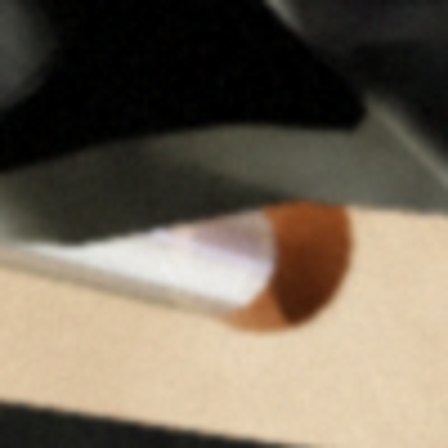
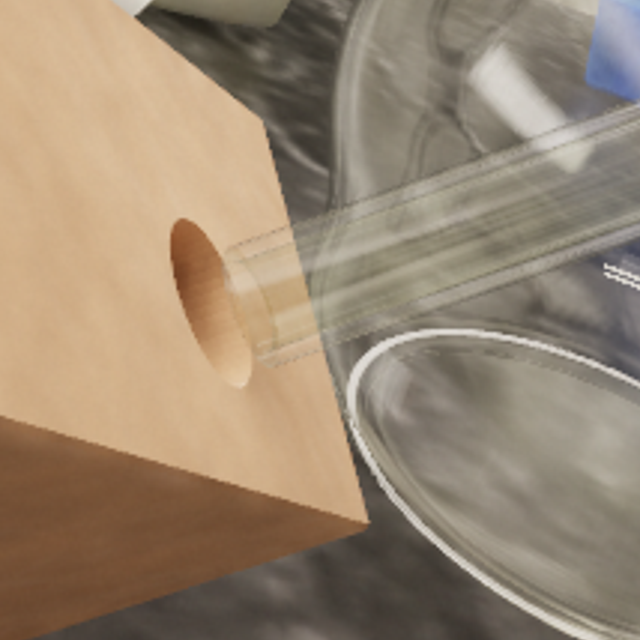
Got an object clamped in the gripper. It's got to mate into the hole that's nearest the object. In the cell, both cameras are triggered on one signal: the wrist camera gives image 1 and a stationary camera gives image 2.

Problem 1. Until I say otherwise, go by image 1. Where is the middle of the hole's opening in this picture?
[262, 243]
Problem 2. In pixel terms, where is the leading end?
[211, 250]
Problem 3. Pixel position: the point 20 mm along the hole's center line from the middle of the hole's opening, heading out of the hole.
[196, 224]
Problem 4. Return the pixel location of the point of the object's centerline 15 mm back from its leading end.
[160, 235]
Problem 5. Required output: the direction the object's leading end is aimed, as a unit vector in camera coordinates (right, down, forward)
[0.37, 0.09, 0.93]
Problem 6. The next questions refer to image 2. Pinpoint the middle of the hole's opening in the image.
[212, 302]
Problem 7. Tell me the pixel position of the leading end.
[249, 307]
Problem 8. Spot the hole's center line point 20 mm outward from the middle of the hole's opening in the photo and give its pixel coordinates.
[448, 217]
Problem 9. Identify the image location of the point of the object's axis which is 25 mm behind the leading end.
[542, 204]
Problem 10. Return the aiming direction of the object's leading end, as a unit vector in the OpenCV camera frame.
[-0.92, 0.30, 0.23]
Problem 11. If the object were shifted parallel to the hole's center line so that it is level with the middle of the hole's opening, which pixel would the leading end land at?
[231, 314]
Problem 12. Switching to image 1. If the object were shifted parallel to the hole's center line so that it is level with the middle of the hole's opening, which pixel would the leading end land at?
[216, 251]
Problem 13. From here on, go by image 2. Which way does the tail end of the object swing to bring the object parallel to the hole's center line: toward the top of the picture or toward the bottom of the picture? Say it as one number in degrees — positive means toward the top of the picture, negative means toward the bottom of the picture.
0
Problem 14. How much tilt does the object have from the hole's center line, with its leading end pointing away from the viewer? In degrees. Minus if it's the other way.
0
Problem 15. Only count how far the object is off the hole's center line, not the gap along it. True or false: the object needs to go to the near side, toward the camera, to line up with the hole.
True
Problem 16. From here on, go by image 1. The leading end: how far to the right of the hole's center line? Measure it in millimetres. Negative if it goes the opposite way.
-4
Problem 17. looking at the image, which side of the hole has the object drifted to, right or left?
left
